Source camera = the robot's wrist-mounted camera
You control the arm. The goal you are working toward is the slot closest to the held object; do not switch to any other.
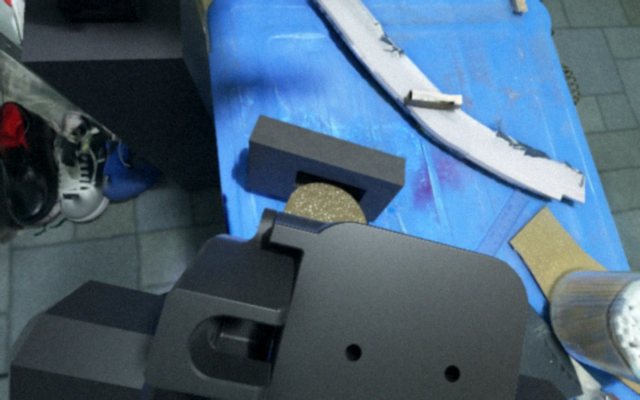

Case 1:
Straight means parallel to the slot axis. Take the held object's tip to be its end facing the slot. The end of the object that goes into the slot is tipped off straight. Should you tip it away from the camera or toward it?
toward

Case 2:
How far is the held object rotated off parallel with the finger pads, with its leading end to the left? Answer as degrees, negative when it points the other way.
-1

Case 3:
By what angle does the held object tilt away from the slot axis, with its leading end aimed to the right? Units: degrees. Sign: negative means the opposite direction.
0

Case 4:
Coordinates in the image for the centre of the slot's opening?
(329, 188)

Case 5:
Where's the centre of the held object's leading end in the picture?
(328, 190)

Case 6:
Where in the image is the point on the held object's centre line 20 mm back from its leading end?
(324, 210)

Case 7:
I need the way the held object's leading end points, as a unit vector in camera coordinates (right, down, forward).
[0.17, -0.78, 0.60]

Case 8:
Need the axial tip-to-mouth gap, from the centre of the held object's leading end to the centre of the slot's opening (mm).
3.9 mm

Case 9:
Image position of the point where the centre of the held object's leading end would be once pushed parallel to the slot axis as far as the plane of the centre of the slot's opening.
(329, 187)

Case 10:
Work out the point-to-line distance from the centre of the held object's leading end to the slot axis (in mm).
1.6 mm

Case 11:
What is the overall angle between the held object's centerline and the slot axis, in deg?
4°
